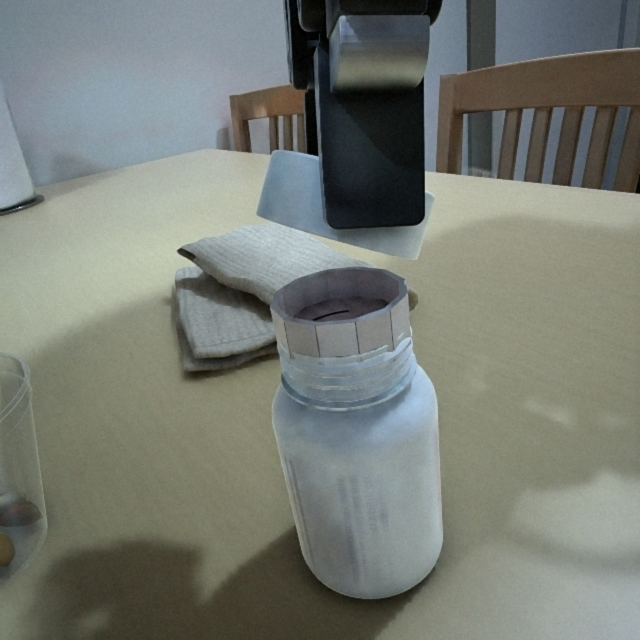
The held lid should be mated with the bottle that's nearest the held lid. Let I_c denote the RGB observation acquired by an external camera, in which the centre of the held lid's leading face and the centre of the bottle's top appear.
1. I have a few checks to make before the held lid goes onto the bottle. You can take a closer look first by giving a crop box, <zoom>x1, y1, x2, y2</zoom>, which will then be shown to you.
<zoom>190, 150, 450, 410</zoom>
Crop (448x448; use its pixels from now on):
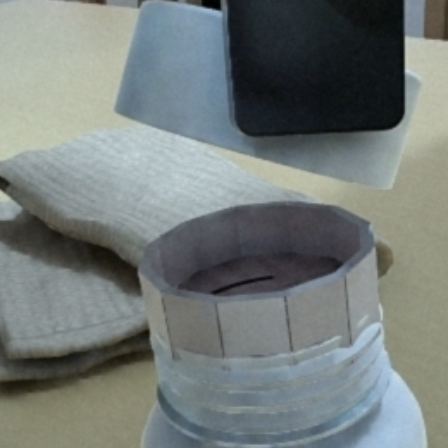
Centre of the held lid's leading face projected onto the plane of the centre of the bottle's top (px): (264, 238)
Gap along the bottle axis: 15.0 mm
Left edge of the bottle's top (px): (137, 261)

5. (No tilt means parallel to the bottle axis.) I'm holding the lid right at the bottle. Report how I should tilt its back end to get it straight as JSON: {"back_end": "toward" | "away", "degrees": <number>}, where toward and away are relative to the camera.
{"back_end": "toward", "degrees": 15}

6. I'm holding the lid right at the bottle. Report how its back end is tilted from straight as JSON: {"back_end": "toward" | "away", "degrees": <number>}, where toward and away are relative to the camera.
{"back_end": "away", "degrees": 15}
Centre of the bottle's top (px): (255, 245)
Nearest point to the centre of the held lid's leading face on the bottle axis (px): (243, 156)
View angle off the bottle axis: 66 degrees
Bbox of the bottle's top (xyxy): [138, 200, 374, 301]

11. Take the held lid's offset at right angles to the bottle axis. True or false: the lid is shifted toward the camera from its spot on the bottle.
False

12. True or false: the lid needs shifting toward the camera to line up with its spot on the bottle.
True
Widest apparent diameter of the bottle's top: 239 px
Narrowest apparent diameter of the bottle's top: 96 px
